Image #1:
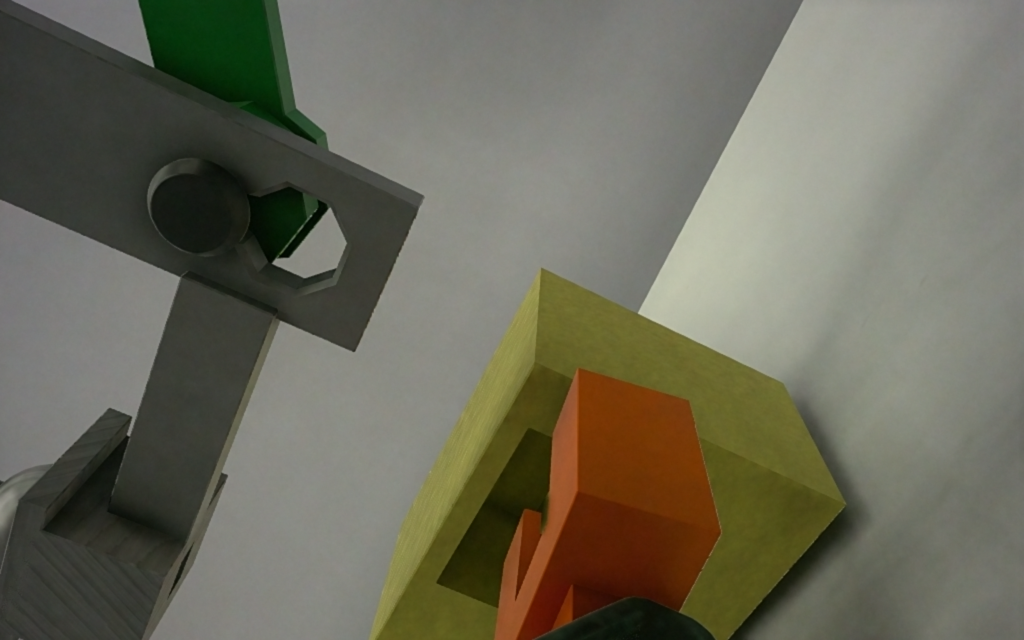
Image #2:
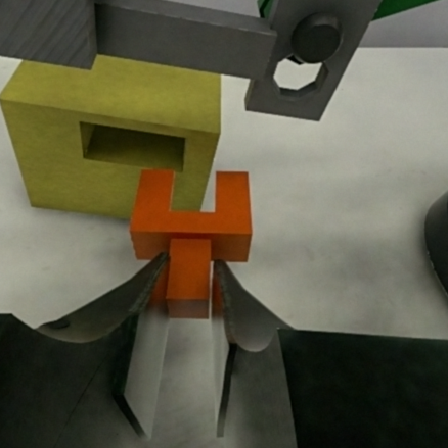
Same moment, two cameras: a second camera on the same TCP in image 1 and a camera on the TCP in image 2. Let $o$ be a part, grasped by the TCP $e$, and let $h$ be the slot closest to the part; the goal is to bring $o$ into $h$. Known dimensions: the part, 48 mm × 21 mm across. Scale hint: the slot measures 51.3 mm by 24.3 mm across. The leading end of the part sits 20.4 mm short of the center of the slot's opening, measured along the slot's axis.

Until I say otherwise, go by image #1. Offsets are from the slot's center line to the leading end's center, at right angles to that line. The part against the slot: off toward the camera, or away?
toward the camera
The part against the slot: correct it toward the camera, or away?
away
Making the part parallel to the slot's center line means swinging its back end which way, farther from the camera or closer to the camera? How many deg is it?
0°
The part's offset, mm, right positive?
13.4 mm
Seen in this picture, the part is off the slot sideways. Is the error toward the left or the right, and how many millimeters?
Toward the right, 13.4 mm
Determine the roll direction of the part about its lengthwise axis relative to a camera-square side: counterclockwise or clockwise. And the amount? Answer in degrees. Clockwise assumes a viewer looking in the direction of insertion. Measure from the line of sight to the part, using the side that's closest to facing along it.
20° clockwise
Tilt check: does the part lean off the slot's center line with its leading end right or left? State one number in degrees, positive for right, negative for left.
1
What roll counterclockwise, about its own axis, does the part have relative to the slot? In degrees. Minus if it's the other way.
10
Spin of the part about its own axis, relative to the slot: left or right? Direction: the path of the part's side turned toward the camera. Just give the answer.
Left
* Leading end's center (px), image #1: [590, 486]
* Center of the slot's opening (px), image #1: [526, 529]
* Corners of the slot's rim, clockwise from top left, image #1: [528, 427], [626, 470], [524, 619], [435, 583]
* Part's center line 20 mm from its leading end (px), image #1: [592, 560]
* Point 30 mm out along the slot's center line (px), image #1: [519, 632]
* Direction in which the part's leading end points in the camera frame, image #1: [0.08, -0.42, 0.90]
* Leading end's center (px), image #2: [195, 186]
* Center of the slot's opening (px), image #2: [134, 148]
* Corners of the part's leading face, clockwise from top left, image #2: [141, 168], [248, 171], [244, 202], [147, 200]
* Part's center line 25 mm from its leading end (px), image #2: [192, 228]
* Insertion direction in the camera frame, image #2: [0.02, -0.77, 0.64]
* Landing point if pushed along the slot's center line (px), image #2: [197, 156]
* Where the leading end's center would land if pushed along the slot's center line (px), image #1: [587, 427]
